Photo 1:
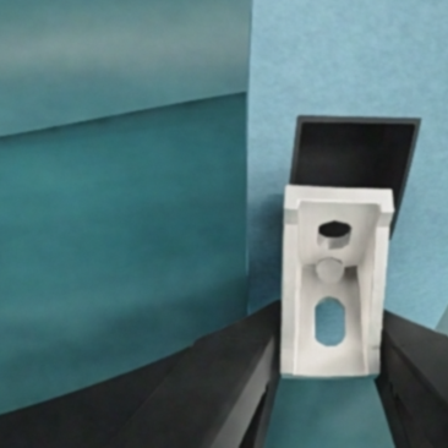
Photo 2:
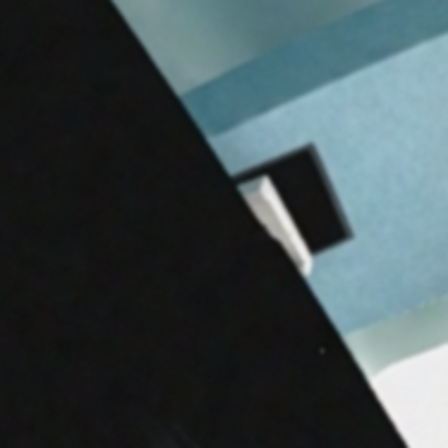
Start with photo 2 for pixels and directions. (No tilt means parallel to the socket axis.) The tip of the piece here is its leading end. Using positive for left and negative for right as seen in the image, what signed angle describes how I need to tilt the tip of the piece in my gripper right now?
14°

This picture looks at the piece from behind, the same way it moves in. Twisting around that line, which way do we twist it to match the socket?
Clockwise.

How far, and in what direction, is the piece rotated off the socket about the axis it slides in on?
4 degrees counterclockwise

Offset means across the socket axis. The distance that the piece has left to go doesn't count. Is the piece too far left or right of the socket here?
left

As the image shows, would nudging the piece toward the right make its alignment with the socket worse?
No

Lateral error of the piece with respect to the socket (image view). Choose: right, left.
Left

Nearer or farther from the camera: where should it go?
farther

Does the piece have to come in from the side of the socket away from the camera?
No
